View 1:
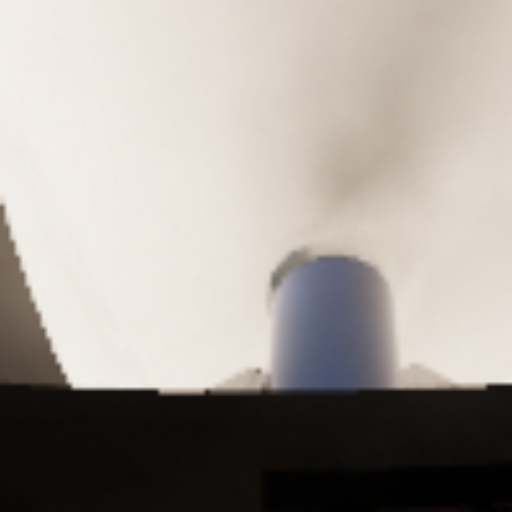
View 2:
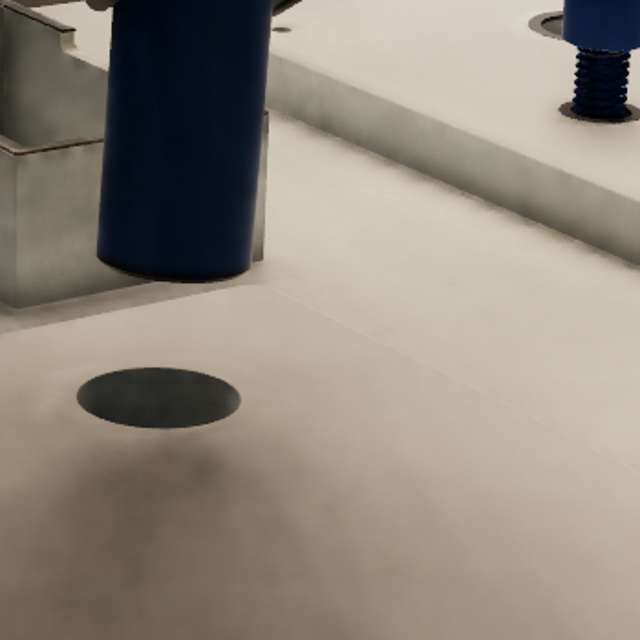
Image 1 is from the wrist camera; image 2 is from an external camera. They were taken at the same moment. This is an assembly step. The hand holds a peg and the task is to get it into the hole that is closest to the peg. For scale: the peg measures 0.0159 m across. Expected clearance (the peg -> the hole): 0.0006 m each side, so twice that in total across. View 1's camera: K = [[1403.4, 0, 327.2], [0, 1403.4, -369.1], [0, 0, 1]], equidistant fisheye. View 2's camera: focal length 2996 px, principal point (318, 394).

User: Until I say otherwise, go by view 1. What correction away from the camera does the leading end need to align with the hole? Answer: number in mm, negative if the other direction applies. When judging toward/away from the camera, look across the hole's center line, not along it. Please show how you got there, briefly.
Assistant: View 1: leading end at (334, 306), hole at (327, 295)
View 2: leading end at (173, 264), hole at (158, 396)
Let g be the gap along the axis, d the offset away from view 1's camera, and s the offset to the right in view 1
s ≈ 0.7 mm
In view 1 it looks 1.6 mm out along the axis: 0.38 g + 0.92 d = 1.6
In view 2 it looks 13.6 mm out along the axis: 0.93 g + 0.35 d - 0.13 s = 13.6
Solving: g = 16.7 mm, d = -5.1 mm
Answer: 5.1

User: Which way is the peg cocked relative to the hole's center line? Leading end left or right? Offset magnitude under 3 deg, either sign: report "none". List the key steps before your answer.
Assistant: Leading end at (334, 306)
20 mm back along its center line: (334, 379)
If it were straight, that would be at (345, 369)
The difference has a component of 12.1 px left
At about 8.52 px/mm, that's 12.1 / 8.52 = 1.4 mm
Its back end leans asin(1.4 / 20) = 4° that way, so its leading end points right
Answer: right

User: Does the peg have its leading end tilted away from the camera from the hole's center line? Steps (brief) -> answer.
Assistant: Leading end at (334, 306)
20 mm back along its center line: (334, 379)
If it were straight, that would be at (345, 369)
The difference has a component of 9.0 px away from the camera
At about 7.33 px/mm, that's 9.0 / 7.33 = 1.2 mm
Its back end leans asin(1.2 / 20) = 3° that way, so its leading end points towards the camera
Answer: no
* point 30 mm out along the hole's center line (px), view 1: (341, 383)
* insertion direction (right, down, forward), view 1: [-0.06, 0.09, 0.99]
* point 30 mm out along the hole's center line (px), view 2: (166, 123)
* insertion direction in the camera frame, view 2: [-0.04, 0.93, 0.37]
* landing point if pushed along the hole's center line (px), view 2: (169, 414)
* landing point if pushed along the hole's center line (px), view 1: (326, 262)

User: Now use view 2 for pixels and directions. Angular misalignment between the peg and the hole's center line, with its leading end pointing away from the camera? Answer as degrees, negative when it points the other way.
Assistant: -5

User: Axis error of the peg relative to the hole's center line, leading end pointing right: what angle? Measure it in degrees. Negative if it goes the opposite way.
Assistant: -3

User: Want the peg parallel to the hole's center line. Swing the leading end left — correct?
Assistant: no
